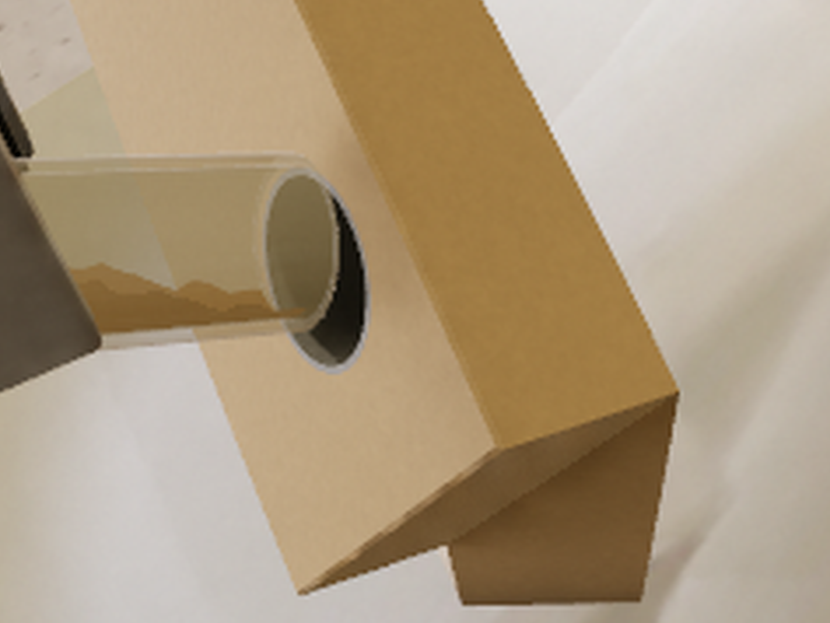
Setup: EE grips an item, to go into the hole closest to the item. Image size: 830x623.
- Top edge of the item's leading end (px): [285, 153]
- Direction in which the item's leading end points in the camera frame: [0.85, -0.09, 0.53]
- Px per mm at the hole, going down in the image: 8.7
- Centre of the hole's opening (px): [313, 271]
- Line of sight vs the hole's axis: 61°
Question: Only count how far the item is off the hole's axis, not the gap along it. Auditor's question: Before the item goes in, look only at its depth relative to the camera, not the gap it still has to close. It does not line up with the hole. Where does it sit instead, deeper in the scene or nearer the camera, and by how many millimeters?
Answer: Nearer the camera, 9 mm
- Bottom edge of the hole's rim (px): [332, 366]
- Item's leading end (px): [293, 242]
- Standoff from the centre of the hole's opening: 6 mm
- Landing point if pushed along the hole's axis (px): [345, 232]
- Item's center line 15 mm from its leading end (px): [164, 249]
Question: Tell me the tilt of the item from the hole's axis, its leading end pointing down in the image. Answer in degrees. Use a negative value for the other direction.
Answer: 7
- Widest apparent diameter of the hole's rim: 194 px
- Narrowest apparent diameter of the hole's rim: 93 px
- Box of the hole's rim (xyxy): [266, 175, 366, 366]
